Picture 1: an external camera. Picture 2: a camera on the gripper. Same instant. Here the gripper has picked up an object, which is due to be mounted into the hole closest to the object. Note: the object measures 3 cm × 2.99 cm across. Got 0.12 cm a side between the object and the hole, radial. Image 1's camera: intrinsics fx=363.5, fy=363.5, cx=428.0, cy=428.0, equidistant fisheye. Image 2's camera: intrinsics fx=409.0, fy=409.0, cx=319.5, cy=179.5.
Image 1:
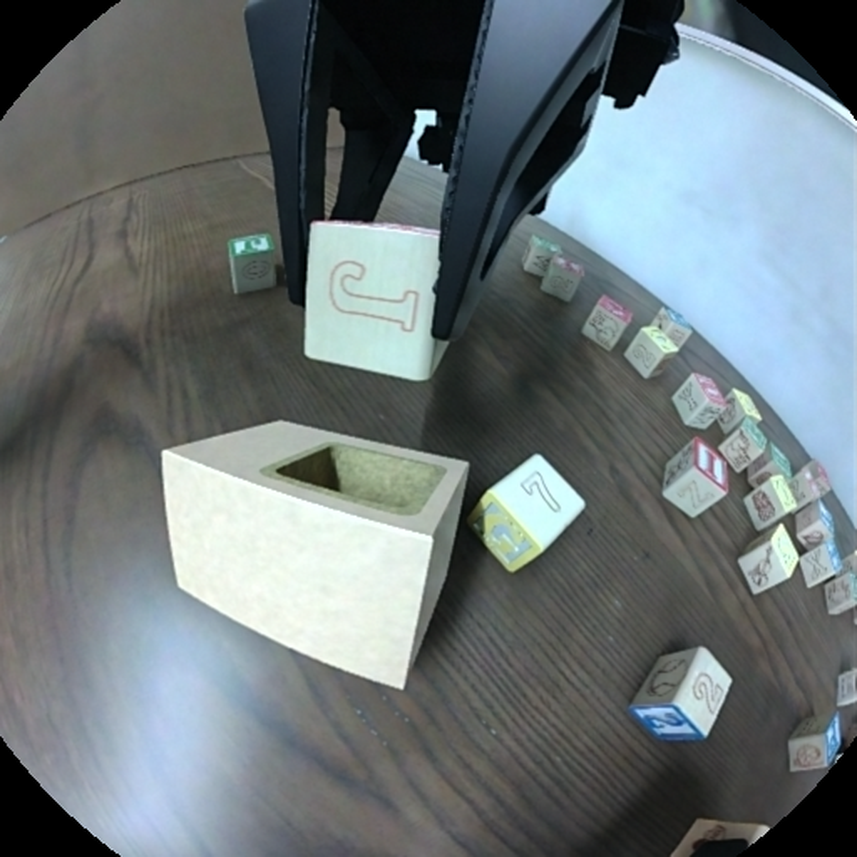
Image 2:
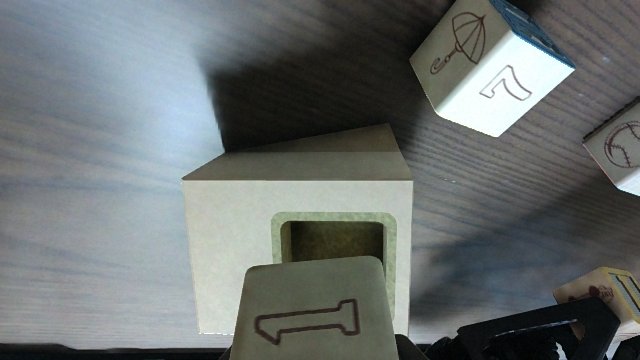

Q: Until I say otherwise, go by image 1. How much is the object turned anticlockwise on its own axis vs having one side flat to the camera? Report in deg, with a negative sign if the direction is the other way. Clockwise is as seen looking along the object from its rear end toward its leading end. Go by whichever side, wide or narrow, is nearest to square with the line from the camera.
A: -16
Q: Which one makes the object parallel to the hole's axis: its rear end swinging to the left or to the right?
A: Right
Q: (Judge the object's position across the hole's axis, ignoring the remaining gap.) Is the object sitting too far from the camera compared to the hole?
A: Yes
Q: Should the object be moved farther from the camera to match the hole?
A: No
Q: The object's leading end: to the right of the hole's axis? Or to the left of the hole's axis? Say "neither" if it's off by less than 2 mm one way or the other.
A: neither
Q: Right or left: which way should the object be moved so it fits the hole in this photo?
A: left
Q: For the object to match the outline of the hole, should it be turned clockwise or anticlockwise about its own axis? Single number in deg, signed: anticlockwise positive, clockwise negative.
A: -5
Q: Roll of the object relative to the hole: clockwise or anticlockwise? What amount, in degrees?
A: Anticlockwise, 5°
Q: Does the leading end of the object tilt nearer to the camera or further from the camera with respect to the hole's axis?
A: Further
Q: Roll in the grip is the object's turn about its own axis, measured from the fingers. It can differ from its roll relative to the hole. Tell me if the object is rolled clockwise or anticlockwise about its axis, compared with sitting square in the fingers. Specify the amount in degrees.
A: Anticlockwise, 6°
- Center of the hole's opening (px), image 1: [361, 470]
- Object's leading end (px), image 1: [382, 347]
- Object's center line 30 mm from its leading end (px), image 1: [397, 227]
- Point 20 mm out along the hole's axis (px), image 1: [371, 389]
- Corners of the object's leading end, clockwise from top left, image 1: [300, 357], [351, 322], [449, 342], [428, 384]
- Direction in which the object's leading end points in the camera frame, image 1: [-0.15, 0.83, 0.54]
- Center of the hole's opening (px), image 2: [333, 270]
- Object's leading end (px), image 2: [319, 304]
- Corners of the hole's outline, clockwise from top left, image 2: [279, 220], [387, 221], [385, 318], [284, 315]
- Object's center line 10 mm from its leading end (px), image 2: [319, 342]
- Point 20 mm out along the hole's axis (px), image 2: [328, 305]
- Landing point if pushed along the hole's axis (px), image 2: [328, 250]
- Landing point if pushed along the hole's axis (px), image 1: [366, 462]
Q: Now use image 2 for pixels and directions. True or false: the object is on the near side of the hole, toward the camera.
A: True
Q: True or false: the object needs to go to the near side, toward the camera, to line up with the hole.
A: False
